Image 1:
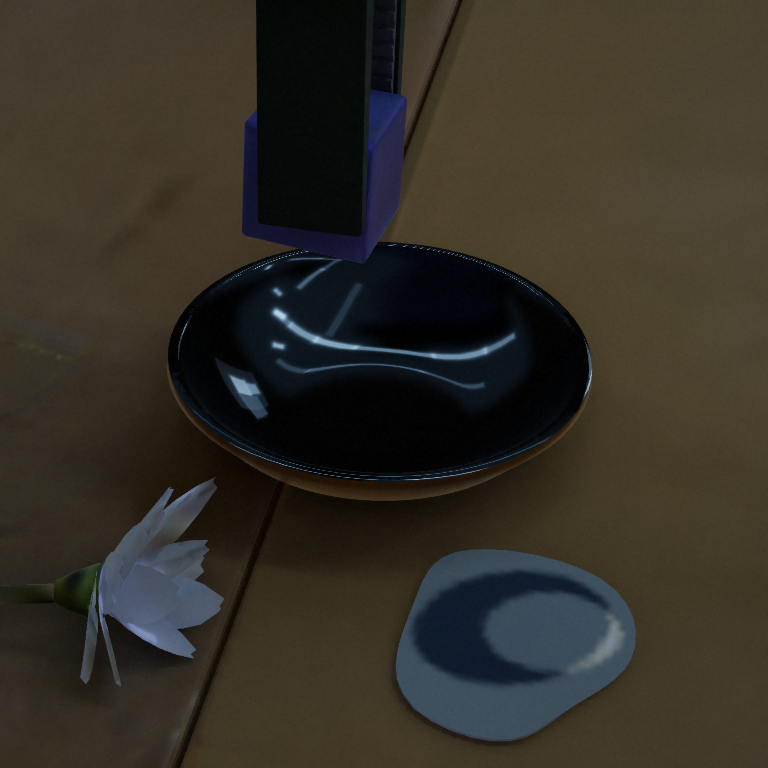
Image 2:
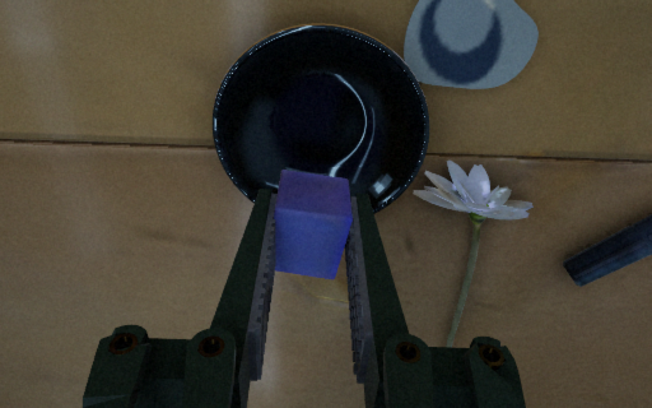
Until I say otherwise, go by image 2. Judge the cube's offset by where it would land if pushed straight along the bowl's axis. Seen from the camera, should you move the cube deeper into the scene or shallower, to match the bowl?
Shallower
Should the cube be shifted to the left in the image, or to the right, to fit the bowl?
It should be shifted to the right.
